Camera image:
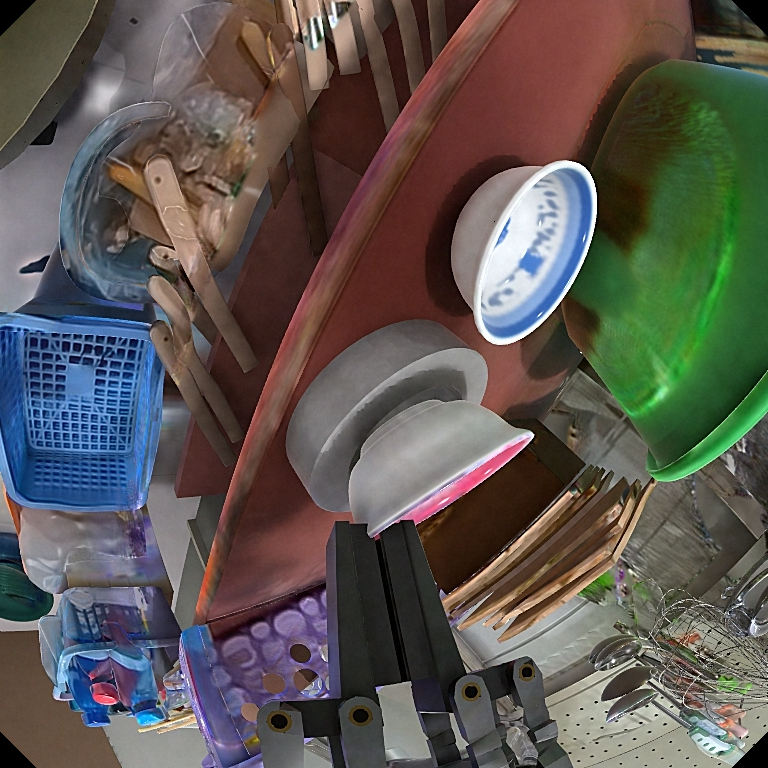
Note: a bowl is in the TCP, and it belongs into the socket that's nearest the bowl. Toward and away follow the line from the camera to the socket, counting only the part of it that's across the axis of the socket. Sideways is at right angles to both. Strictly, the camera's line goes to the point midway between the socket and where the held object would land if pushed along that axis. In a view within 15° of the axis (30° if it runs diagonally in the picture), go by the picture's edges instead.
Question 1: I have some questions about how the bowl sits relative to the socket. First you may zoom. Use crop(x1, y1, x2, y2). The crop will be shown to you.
crop(210, 260, 510, 560)
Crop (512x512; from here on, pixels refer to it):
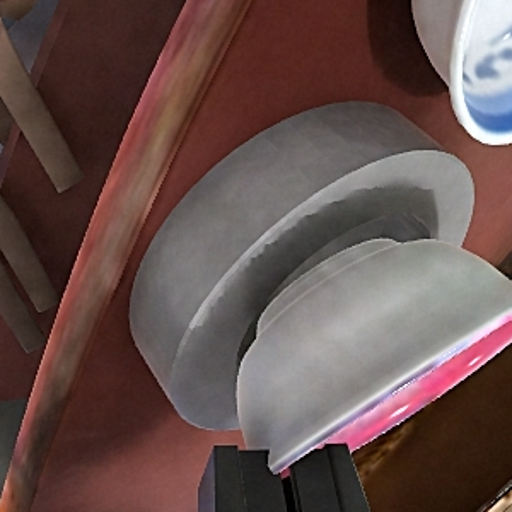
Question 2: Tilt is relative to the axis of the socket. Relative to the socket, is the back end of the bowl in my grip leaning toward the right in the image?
No
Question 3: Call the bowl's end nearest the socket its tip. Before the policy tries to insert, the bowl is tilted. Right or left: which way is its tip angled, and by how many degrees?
Right, 8 degrees
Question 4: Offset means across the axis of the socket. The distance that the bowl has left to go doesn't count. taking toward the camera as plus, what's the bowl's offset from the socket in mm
+31 mm
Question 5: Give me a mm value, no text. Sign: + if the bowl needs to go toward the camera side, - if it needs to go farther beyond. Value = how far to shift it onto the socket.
-31
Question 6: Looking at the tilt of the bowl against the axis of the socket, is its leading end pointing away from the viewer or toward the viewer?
toward
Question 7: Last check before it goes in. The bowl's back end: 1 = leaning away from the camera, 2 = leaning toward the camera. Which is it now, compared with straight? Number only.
1
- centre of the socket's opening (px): (339, 309)
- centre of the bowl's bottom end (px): (328, 290)
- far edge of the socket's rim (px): (367, 340)
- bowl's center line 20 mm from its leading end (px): (371, 355)
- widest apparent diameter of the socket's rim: 244 px
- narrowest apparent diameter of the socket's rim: 100 px
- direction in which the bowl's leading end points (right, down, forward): [-0.50, -0.75, 0.42]
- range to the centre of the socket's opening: 18.6 cm
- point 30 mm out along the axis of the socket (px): (403, 381)
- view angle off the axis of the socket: 66 deg
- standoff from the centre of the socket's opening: 7 mm
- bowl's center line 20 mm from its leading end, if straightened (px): (379, 345)
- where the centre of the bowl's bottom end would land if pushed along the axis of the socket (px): (311, 271)
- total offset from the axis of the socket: 31 mm
